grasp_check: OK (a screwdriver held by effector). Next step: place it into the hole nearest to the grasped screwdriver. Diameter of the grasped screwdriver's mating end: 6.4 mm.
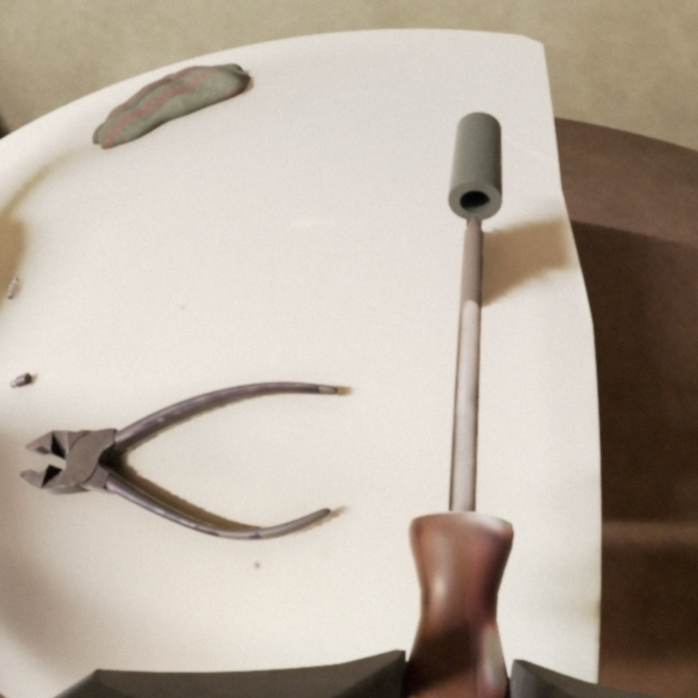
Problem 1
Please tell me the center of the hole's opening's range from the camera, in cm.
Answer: 15.5 cm
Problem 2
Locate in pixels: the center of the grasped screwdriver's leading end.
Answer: (474,218)
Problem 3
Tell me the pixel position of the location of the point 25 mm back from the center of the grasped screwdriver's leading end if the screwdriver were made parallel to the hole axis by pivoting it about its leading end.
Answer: (471,273)
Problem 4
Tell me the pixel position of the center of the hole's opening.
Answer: (475,202)
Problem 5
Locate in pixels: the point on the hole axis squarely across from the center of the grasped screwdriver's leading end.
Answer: (474,209)
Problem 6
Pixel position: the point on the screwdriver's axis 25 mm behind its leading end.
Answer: (472,271)
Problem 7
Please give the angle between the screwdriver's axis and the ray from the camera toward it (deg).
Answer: 40
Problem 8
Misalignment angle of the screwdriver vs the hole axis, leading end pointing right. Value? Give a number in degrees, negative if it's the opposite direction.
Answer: 0
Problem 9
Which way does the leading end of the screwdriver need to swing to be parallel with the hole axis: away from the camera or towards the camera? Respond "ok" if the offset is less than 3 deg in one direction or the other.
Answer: ok
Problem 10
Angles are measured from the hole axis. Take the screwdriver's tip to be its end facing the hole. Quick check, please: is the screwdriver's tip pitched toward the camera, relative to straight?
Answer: No
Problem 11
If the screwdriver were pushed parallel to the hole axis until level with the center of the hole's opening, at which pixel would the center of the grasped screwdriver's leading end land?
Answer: (474,210)
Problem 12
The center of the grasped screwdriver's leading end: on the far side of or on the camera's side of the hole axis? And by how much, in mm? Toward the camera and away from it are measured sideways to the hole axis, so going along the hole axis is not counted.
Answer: 4 mm to the far side
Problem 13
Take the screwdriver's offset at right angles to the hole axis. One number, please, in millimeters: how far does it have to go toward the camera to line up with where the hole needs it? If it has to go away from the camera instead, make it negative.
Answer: +4 mm
